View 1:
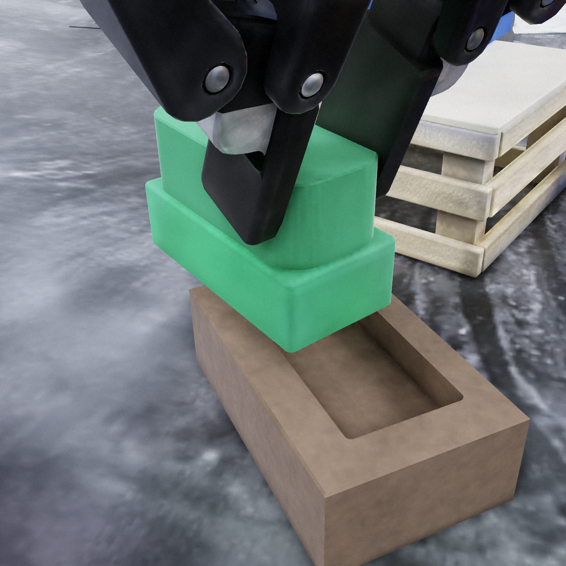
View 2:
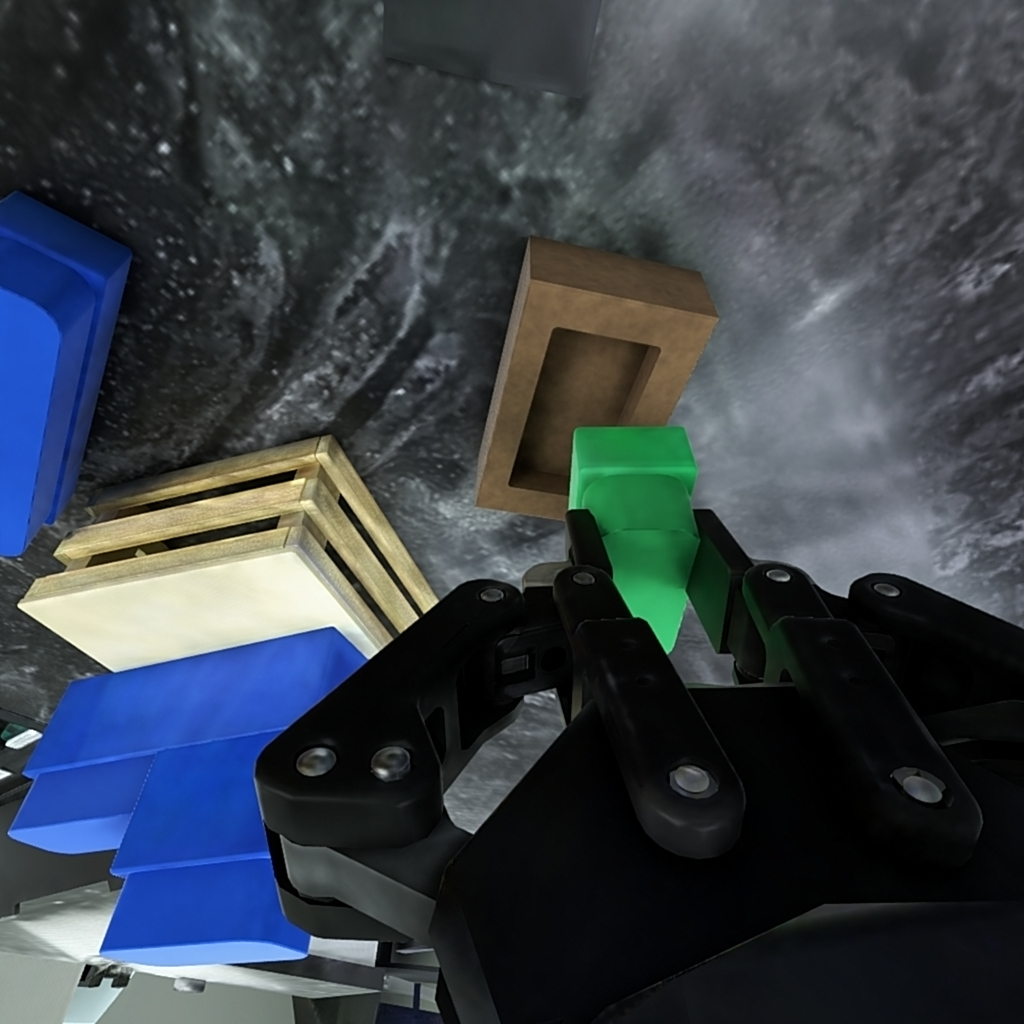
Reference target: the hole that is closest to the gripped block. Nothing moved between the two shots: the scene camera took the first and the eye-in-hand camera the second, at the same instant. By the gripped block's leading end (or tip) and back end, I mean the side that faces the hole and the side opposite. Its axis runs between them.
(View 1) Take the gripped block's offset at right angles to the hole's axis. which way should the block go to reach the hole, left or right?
right

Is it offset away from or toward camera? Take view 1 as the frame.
Away

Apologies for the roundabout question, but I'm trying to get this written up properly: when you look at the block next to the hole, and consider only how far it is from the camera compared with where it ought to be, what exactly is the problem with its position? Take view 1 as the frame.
It's too far from the camera

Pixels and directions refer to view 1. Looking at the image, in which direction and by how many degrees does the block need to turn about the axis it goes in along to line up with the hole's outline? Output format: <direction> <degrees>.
clockwise 13

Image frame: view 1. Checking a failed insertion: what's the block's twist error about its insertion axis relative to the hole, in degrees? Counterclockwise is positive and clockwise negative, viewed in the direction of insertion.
13°

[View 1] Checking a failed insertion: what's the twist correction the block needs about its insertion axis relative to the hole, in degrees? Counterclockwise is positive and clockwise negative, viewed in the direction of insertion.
-13°
